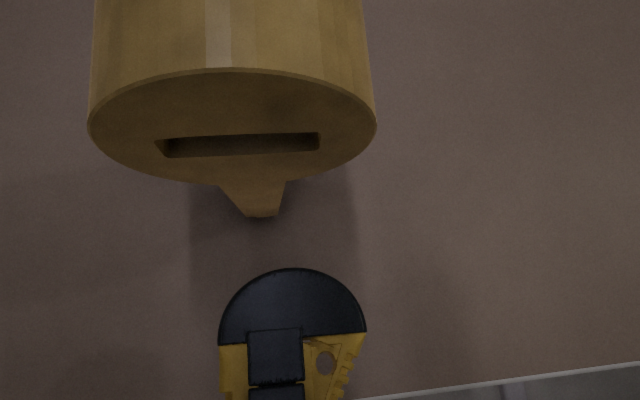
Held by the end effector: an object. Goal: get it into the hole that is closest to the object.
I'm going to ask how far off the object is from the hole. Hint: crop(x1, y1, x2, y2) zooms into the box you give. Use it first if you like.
crop(40, 40, 400, 400)
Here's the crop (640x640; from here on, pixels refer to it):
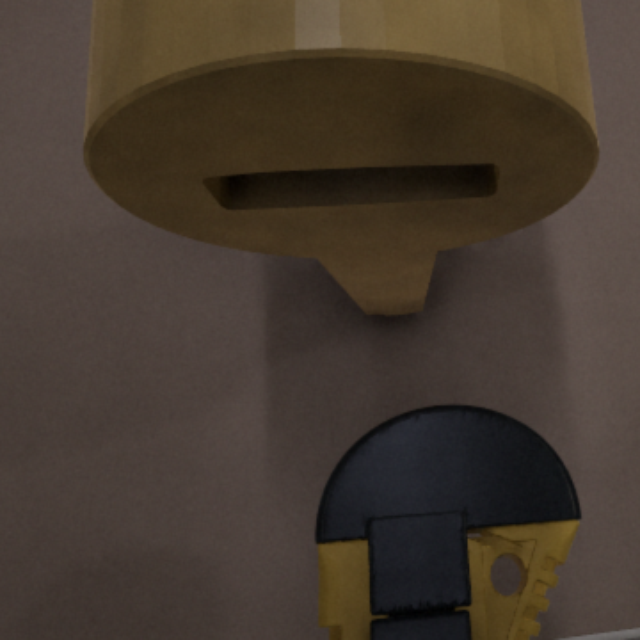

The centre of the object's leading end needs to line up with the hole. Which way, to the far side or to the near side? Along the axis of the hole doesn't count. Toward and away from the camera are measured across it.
near side

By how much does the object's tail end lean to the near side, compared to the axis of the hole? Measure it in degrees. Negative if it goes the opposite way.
7

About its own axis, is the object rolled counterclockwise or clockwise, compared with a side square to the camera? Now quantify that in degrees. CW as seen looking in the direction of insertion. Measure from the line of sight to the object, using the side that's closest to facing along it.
1° clockwise

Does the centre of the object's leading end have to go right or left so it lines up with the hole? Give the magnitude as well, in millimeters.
11.4 mm left

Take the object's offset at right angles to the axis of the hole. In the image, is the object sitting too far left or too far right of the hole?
Right

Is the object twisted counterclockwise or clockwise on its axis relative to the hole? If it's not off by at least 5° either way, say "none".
none
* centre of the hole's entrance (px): [357, 187]
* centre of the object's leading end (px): [442, 409]
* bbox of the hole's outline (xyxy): [196, 160, 501, 211]
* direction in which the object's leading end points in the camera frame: [-0.09, -0.92, 0.37]
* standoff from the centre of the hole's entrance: 32.4 mm
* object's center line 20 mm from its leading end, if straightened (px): [450, 540]
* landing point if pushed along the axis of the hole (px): [430, 219]
